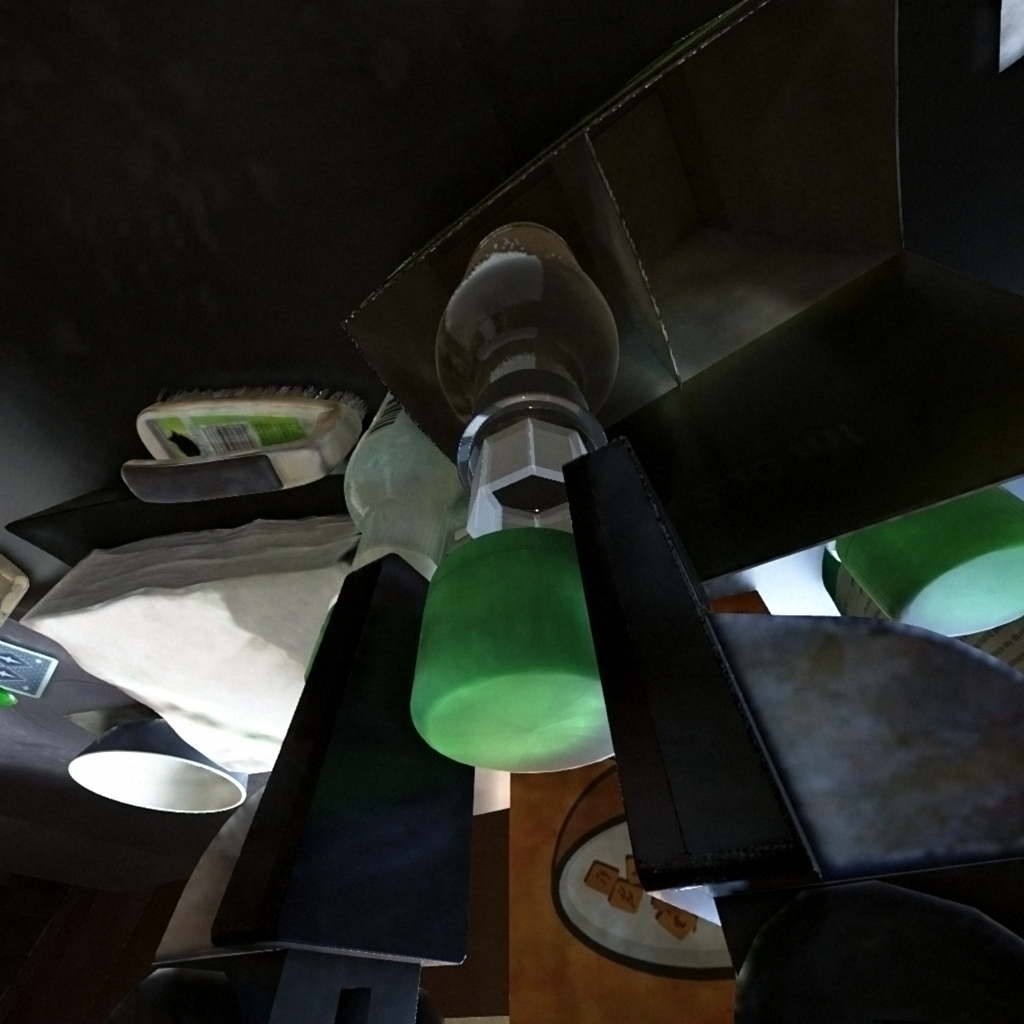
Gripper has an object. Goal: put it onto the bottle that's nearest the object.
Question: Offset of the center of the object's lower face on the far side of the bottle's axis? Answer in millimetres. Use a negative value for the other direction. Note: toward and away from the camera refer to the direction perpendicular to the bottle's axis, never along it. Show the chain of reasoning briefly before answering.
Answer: Leading end at (526, 598), bottle at (536, 525)
Gap along the axis ≈ 10.6 mm
Pushed straight on, it lands at (524, 544)
Its miss has a component of 18.3 px away from the camera
Scale that way ≈ 5.02 px/mm
Offset = 18.3 / 5.02 = 3.6 mm
Answer: +3.6

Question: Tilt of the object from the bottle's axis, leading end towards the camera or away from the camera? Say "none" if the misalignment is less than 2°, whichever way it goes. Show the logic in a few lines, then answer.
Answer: If it were straight, the object would be seen about 50° from end-on
It's seen about 51° from end-on
Its rear end leans 51 - 50 = 1° away from the camera, so its leading end points towards the camera
Answer: none

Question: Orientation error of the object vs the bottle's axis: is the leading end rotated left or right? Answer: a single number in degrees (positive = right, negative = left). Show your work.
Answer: Leading end at (526, 598)
10 mm back along its center line: (530, 667)
If it were straight, that would be at (529, 667)
The difference has a component of 1.1 px right
At about 8.75 px/mm, that's 1.1 / 8.75 = 0.1 mm
Its rear end leans asin(0.1 / 10) = 1° that way, so its leading end points left
Answer: -1
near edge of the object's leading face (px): (521, 525)
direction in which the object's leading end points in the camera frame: [-0.01, -0.63, 0.77]
